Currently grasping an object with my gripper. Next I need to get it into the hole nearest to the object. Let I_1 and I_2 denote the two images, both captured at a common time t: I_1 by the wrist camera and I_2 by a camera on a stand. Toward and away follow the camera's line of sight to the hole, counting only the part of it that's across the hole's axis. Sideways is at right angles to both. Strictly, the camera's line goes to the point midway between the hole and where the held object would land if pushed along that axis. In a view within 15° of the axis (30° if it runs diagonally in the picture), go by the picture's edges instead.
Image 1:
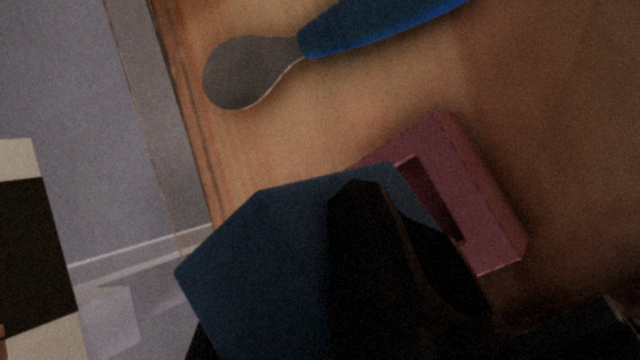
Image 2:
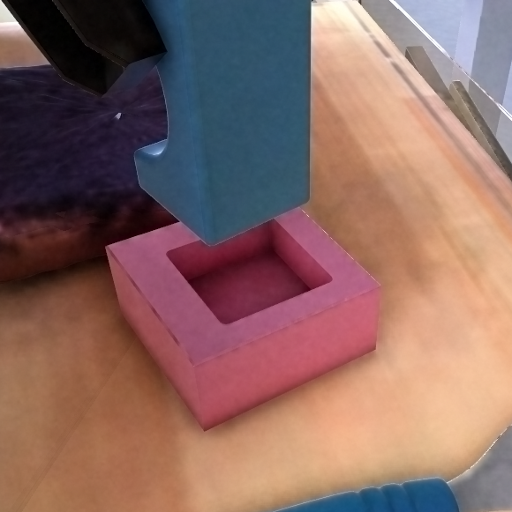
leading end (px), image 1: (383, 229)
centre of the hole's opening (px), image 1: (399, 218)
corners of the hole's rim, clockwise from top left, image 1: (339, 197), (414, 152), (468, 243), (385, 280)
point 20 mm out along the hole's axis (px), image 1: (376, 232)
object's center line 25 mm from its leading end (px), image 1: (343, 252)
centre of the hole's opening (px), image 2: (249, 266)
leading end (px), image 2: (225, 195)
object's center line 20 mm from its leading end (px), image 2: (218, 122)
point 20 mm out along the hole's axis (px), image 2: (244, 204)
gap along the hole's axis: 24.3 mm
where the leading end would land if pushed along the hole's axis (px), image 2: (233, 272)
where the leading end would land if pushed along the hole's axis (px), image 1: (411, 212)
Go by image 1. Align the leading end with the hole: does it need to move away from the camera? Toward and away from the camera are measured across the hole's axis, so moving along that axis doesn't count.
yes
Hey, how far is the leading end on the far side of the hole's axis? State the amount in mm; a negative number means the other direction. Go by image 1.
-4.7
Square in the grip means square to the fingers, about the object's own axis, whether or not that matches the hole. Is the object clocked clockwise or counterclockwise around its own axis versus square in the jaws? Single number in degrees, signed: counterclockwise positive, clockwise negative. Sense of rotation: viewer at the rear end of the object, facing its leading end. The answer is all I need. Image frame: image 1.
0
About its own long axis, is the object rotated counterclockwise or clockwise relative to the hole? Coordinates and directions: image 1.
counterclockwise
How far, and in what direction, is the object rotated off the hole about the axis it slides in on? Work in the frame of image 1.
7 degrees counterclockwise
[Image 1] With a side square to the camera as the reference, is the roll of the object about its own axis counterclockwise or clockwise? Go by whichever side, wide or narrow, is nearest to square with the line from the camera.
counterclockwise
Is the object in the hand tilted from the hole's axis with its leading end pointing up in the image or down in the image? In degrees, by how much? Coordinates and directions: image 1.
down, 1°
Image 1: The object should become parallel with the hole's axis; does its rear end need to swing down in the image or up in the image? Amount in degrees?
down, 1°
